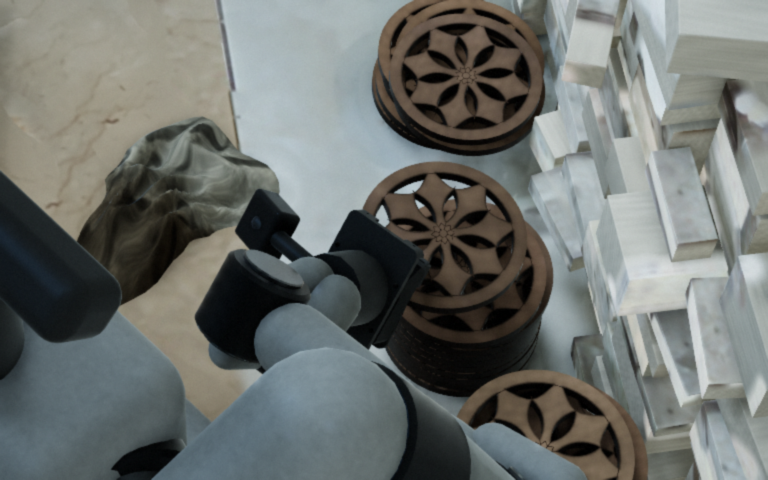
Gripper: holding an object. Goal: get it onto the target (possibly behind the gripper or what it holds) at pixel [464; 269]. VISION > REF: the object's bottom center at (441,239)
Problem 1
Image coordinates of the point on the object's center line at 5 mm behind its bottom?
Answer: (442,236)
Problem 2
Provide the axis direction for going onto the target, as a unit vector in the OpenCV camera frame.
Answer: [-0.07, 0.51, 0.86]
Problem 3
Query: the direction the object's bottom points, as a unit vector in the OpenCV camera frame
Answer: [-0.09, 0.50, 0.86]
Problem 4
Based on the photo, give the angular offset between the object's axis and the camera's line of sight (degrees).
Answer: 31°
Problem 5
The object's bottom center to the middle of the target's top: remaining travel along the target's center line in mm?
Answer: 35.7 mm
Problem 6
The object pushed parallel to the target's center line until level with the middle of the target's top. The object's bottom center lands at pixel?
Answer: (437,261)
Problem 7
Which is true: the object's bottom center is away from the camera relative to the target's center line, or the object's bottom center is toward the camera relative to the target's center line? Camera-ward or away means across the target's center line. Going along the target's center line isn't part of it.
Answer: Away
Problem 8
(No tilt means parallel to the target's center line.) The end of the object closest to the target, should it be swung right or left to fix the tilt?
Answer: It should be swung right.
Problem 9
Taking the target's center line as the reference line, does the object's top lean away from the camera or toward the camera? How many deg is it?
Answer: 0°
